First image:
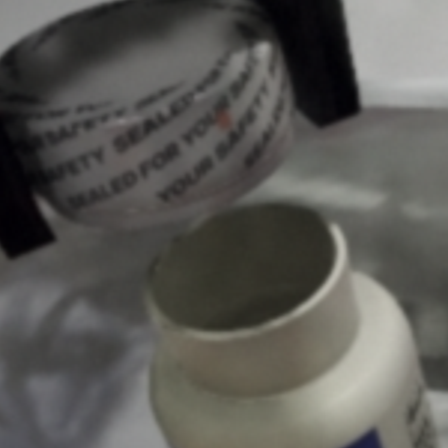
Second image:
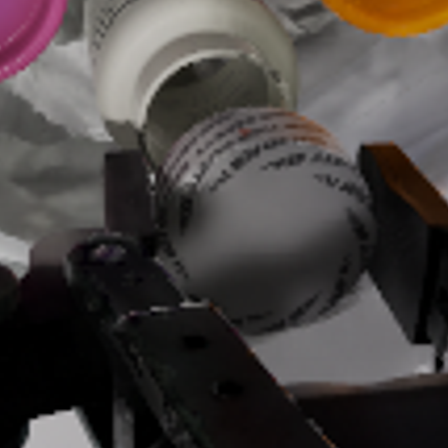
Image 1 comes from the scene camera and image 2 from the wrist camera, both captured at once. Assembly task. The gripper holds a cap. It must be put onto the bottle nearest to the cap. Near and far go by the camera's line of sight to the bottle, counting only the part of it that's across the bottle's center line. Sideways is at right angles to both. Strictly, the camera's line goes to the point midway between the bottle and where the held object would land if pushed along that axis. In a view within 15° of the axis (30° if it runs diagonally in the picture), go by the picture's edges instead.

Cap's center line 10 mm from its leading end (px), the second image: (259, 222)
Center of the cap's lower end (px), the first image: (171, 157)
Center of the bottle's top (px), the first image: (244, 265)

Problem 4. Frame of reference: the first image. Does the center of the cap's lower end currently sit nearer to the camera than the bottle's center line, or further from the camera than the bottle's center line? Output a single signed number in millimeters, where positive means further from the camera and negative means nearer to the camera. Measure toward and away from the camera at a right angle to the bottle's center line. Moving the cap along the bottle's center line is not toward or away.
5.4

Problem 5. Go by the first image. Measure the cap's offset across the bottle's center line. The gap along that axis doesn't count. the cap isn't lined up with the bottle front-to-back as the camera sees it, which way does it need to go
forward, toward the camera
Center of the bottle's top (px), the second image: (217, 126)

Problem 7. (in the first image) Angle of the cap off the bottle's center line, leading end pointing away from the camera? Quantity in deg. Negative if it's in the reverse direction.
-1.7

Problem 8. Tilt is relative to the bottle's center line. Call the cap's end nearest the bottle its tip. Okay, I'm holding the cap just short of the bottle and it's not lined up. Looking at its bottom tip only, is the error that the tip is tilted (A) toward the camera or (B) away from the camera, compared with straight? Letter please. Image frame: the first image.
A

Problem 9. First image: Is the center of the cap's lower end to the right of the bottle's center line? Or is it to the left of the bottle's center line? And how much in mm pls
4.0 mm left
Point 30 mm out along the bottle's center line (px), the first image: (179, 103)
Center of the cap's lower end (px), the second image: (250, 196)
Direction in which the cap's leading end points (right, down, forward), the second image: [-0.03, -0.45, 0.89]
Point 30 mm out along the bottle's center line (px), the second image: (248, 194)
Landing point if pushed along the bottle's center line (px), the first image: (212, 255)

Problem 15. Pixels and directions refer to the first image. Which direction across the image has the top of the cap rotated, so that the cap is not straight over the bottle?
Right
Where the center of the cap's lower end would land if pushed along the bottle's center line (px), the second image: (230, 152)
